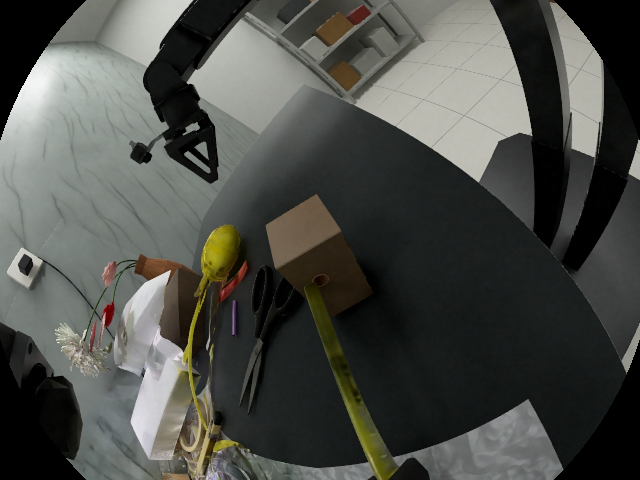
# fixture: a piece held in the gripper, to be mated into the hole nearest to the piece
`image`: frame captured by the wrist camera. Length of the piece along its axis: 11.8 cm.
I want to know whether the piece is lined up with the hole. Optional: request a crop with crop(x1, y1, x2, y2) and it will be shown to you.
crop(270, 240, 370, 340)
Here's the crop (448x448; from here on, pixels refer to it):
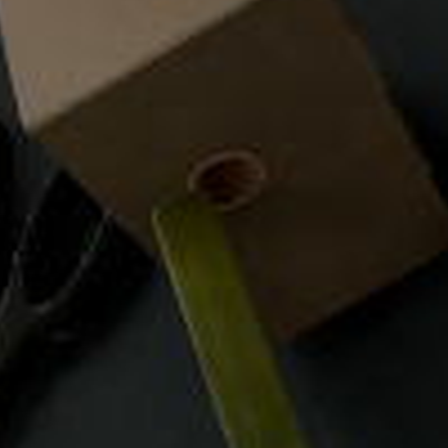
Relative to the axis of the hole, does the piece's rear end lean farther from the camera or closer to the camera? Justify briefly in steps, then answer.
Leading end at (179, 202)
20 mm back along its center line: (232, 345)
If it were straight, that would be at (231, 337)
The difference has a component of 9.4 px farther from the camera
At about 4.71 px/mm, that's 9.4 / 4.71 = 2.0 mm
Its rear end leans asin(2.0 / 20) = 6° that way, so its leading end points closer to the camera
Final answer: Farther
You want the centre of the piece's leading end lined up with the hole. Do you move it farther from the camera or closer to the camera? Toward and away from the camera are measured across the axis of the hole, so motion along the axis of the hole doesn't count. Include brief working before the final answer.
Leading end at (179, 202), hole at (226, 182)
Gap along the axis ≈ 1.7 mm
Pushed straight in, it lands at (175, 192)
Its miss has a component of 9.5 px closer to the camera
Scale that way ≈ 5.24 px/mm
Offset = 9.5 / 5.24 = 1.8 mm
Final answer: Farther
